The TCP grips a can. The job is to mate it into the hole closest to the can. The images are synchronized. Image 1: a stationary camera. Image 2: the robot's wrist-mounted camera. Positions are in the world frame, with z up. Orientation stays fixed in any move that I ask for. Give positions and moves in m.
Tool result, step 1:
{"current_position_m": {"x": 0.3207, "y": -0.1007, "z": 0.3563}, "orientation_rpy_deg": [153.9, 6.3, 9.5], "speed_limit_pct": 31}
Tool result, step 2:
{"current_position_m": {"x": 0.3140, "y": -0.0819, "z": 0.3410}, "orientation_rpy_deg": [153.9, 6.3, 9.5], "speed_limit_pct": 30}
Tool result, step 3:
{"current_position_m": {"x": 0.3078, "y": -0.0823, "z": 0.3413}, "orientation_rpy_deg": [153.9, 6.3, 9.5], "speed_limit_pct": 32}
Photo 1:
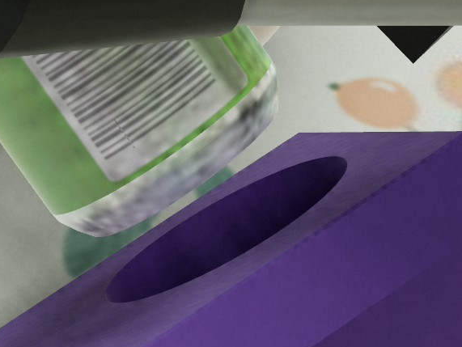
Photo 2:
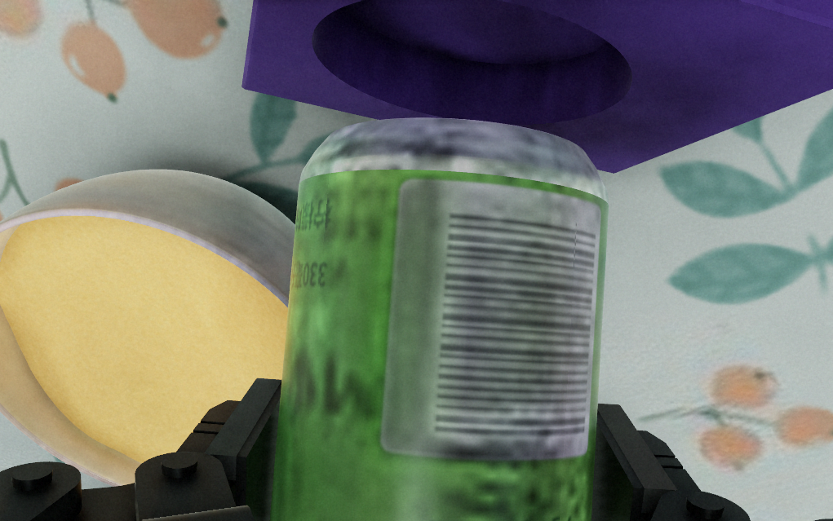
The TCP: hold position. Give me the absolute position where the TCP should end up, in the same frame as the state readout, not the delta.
{"x": 0.3078, "y": -0.0823, "z": 0.3413}
